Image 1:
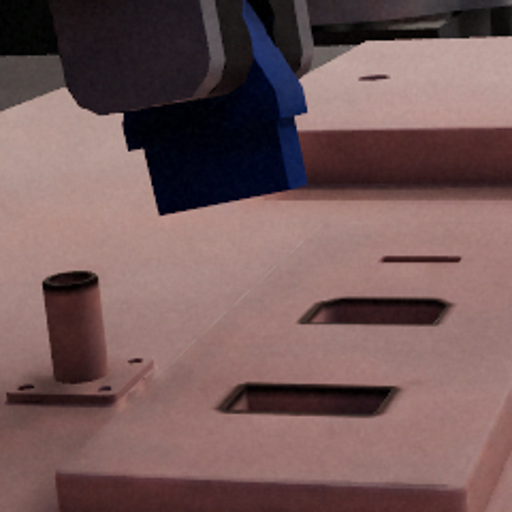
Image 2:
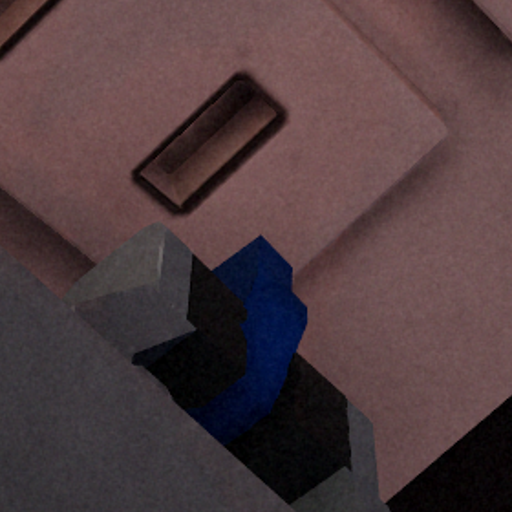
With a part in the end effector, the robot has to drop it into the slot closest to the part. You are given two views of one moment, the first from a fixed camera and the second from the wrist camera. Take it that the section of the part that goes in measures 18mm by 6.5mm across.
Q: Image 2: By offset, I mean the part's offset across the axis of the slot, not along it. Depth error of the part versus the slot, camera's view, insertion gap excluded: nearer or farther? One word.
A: farther
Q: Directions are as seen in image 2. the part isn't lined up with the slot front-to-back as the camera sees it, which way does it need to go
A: forward, toward the camera
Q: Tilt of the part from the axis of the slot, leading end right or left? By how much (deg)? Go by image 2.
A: Right, 13°
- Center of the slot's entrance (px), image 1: (308, 399)
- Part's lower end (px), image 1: (233, 200)
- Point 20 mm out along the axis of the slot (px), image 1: (296, 250)
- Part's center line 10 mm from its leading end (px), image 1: (216, 121)
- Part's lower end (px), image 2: (224, 288)
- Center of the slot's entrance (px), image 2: (209, 145)
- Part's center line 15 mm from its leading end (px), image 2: (217, 357)
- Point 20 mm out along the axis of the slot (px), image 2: (233, 212)
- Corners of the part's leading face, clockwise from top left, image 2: (157, 310), (260, 234), (293, 267), (190, 341)
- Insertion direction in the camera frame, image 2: [-0.18, -0.43, 0.88]
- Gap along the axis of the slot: 27.4 mm
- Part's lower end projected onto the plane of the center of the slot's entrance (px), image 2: (193, 190)
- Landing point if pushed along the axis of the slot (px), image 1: (252, 407)
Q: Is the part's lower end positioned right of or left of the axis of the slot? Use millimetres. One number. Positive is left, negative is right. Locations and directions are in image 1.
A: 7.2
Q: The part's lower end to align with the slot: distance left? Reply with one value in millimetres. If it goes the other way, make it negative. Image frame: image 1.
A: -7.2
